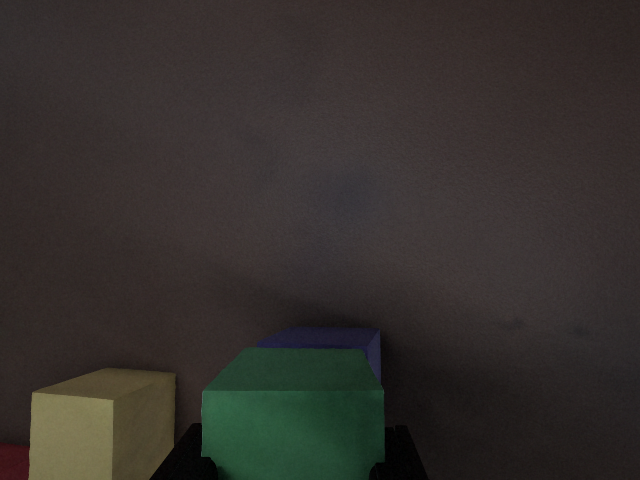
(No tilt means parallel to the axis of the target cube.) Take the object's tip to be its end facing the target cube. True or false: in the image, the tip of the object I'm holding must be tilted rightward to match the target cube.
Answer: True
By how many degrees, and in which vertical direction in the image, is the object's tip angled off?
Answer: 2° up
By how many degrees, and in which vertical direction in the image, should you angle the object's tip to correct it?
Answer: 2° down
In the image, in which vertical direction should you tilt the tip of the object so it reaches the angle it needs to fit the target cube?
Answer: Down
